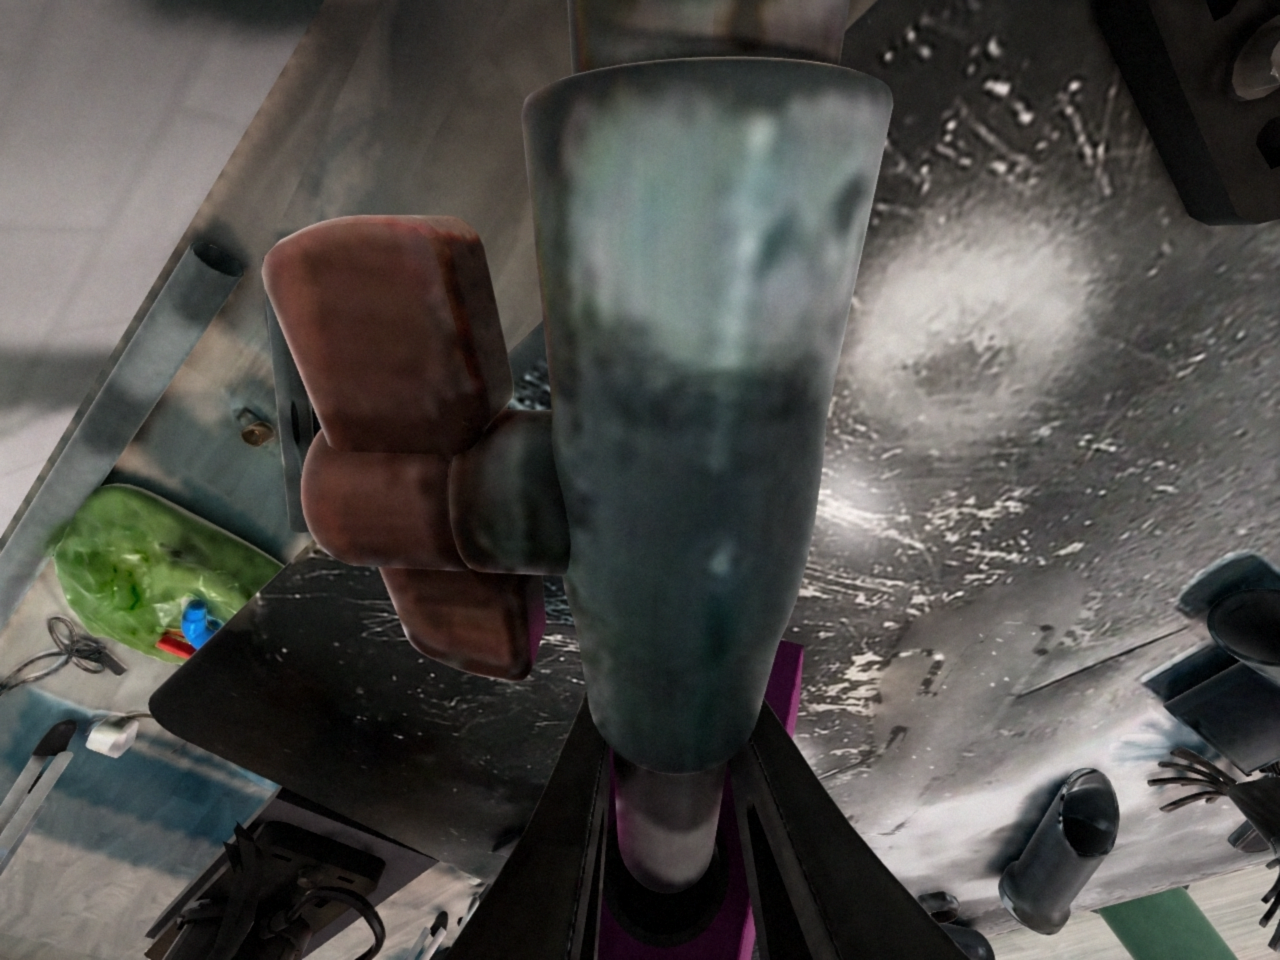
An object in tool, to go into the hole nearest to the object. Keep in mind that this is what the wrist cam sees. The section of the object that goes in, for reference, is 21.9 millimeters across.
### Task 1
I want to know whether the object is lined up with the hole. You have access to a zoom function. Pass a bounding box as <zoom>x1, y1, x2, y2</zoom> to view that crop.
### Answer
<zoom>420, 380, 1000, 960</zoom>
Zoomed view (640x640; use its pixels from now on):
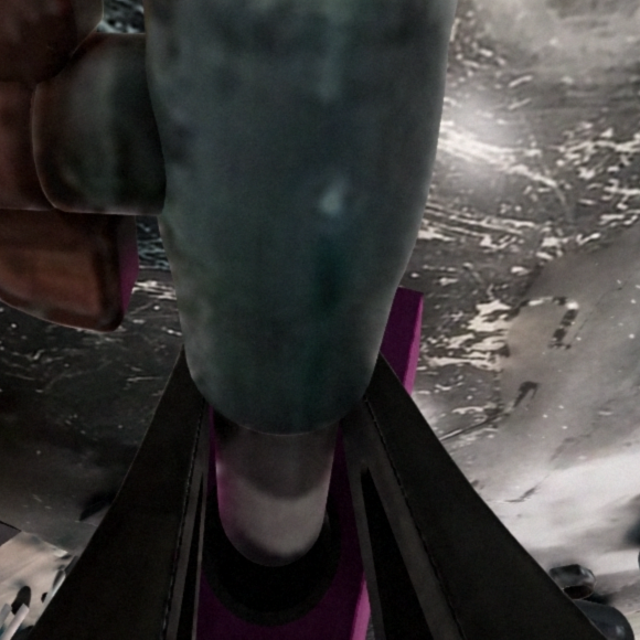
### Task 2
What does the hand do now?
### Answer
Tilt the object's tail end 6° to the left and 3° away from the viewer, pivoting on its leading end. Move the object 0.0015 m to the left and 0.0034 m toward the viewer. Then slide it straight in.
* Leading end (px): (271, 500)
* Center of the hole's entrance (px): (268, 529)
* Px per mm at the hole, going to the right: 4.9
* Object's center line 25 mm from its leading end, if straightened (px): (259, 429)
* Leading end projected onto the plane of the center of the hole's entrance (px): (272, 508)
